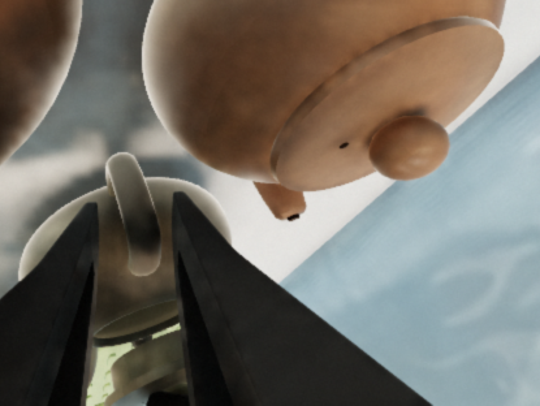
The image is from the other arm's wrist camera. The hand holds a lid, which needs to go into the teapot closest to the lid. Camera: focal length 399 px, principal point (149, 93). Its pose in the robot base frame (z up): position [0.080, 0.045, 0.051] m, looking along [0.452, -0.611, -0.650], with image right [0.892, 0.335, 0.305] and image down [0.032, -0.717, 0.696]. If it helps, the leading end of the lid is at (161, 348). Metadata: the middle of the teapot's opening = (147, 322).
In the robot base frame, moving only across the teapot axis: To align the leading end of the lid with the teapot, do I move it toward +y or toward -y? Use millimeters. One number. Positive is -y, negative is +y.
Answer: 2
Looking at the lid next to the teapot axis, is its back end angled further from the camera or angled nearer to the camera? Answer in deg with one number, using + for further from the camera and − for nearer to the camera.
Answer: -1
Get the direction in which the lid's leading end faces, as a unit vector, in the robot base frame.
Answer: [0.00, -0.02, -1.00]
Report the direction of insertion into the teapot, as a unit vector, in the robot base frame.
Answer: [0.00, 0.00, -1.00]
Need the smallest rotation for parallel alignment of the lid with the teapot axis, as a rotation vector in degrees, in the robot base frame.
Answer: [1, 0, 0]
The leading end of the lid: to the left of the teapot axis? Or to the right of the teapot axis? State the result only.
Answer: Right
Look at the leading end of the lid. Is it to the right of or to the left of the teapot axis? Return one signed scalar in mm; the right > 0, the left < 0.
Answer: 2
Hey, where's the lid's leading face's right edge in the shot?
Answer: (210, 328)
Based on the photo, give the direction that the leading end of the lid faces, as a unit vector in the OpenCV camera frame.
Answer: [-0.32, -0.68, 0.66]
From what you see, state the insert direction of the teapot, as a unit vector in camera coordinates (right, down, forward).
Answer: [-0.30, -0.70, 0.65]
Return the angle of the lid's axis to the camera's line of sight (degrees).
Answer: 79
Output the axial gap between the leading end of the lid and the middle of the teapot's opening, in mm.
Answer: 9
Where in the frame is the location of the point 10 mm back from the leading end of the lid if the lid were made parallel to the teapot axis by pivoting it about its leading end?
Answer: (171, 383)
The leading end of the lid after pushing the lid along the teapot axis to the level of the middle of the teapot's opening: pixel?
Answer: (153, 319)
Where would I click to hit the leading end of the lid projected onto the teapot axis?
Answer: (155, 351)
